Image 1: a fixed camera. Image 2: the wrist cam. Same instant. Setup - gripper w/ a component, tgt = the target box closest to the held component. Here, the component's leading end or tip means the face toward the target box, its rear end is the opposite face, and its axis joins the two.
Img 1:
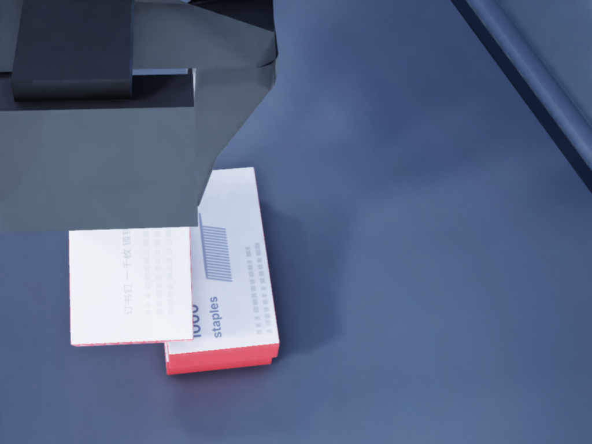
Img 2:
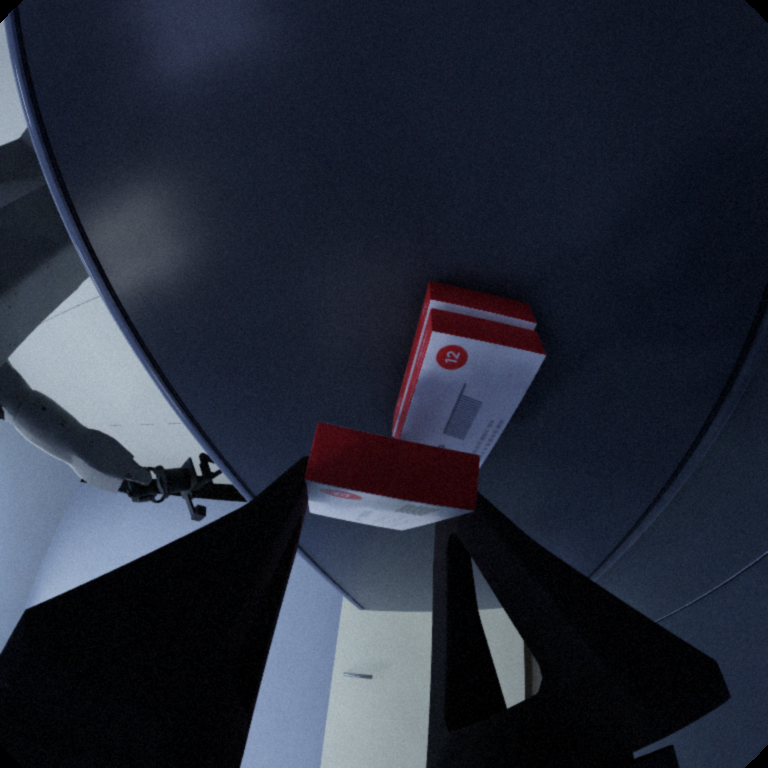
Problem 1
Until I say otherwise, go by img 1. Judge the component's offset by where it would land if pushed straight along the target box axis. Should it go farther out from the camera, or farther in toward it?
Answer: Farther out from the camera, 4 mm.
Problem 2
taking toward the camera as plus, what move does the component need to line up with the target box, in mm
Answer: -4 mm
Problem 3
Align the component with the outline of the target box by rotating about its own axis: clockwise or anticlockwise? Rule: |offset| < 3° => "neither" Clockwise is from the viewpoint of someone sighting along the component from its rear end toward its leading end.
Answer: Anticlockwise
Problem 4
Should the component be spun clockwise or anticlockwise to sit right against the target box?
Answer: anticlockwise
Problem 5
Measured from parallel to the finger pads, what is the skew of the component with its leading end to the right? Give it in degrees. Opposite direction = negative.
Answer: -0.2
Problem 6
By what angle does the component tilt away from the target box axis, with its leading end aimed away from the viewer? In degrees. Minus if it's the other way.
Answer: 19.1
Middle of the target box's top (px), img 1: [213, 255]
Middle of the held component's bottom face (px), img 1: [132, 235]
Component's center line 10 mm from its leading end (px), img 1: [130, 231]
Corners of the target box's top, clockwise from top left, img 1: [150, 173], [254, 164], [281, 344], [167, 356]
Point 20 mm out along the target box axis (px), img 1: [214, 228]
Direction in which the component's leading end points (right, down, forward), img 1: [-0.09, 0.15, 0.98]
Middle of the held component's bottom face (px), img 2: [376, 472]
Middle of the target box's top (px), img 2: [458, 420]
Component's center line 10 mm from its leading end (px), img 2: [370, 504]
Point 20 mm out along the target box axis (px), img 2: [462, 468]
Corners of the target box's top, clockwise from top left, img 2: [431, 330], [549, 355], [474, 477], [389, 466]
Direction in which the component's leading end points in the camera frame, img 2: [0.16, -0.87, 0.46]
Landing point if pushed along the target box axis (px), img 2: [383, 412]
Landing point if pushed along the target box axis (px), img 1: [135, 268]
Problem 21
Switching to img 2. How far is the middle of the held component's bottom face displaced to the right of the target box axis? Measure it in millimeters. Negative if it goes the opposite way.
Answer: -26
